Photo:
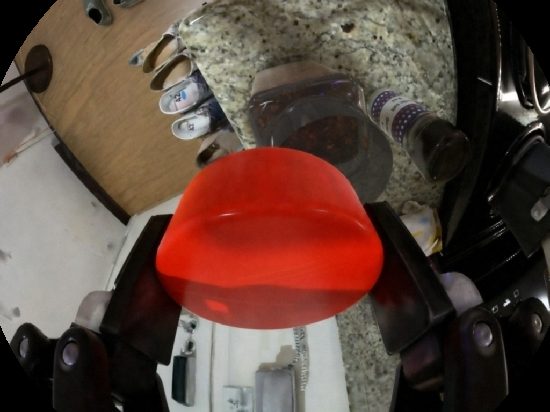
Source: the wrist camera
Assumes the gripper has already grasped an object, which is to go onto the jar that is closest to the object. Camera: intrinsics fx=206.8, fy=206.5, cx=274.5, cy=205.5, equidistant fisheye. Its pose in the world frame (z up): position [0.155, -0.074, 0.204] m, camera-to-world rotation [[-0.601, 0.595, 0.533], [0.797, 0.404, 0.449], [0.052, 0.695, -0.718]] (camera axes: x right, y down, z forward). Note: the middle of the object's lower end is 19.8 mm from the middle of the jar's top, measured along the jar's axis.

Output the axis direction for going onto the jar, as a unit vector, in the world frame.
[0.00, 0.00, -1.00]
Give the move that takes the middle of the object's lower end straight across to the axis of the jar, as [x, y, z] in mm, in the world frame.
[-18.6, 17.1, 0.0]
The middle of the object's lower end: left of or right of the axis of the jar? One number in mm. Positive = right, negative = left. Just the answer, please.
-25.2
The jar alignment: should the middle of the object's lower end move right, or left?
Right
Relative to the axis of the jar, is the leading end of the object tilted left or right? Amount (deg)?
Left, 1.1°
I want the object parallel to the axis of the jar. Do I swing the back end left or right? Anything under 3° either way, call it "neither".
neither
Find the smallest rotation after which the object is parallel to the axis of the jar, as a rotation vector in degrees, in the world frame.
[-4, 4, 0]
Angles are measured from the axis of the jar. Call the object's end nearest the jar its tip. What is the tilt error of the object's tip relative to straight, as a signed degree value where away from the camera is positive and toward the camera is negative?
+5.7°
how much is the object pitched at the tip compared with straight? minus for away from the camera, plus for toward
-5.7°
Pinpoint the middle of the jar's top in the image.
(334, 179)
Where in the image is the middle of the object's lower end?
(269, 232)
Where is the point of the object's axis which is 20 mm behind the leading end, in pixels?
(272, 290)
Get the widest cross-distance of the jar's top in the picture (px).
130 px
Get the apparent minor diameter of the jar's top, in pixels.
102 px
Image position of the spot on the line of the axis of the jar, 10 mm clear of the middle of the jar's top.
(342, 197)
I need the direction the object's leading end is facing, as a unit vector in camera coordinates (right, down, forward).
[-0.04, -0.62, 0.78]
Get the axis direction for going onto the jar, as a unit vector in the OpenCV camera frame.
[-0.05, -0.69, 0.72]
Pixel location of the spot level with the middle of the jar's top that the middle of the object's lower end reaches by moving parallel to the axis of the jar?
(267, 190)
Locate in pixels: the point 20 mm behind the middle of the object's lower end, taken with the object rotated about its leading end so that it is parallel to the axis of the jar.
(272, 293)
